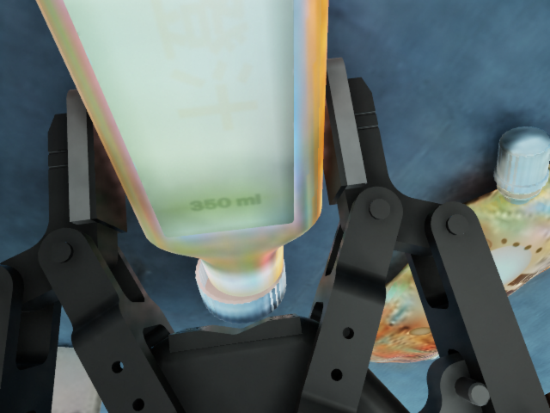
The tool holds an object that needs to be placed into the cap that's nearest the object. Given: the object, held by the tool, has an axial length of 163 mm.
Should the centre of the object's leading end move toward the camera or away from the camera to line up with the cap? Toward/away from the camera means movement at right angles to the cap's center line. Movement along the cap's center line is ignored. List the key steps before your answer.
Leading end at (244, 262), cap at (239, 265)
Gap along the axis ≈ 8.1 mm
Pushed straight in, it lands at (247, 274)
Its miss has a component of 9.7 px toward the camera
Scale that way ≈ 1.76 px/mm
Offset = 9.7 / 1.76 = 5.5 mm
So: Away
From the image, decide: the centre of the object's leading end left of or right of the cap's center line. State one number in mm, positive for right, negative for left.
2.4
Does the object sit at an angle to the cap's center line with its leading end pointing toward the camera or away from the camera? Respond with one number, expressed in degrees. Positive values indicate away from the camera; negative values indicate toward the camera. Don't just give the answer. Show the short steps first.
If it were straight, the object would be seen about 40° from end-on
It's seen about 36° from end-on
Its rear end leans 40 - 36 = 4° toward the camera, so its leading end points away from the camera
So: 4
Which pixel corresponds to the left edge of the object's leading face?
(206, 270)
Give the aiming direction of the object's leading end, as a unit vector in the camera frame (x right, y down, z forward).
[0.06, 0.68, 0.73]
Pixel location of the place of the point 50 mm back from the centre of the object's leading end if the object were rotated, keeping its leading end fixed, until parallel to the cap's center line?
(227, 170)
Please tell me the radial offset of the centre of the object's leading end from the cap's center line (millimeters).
6.1 mm
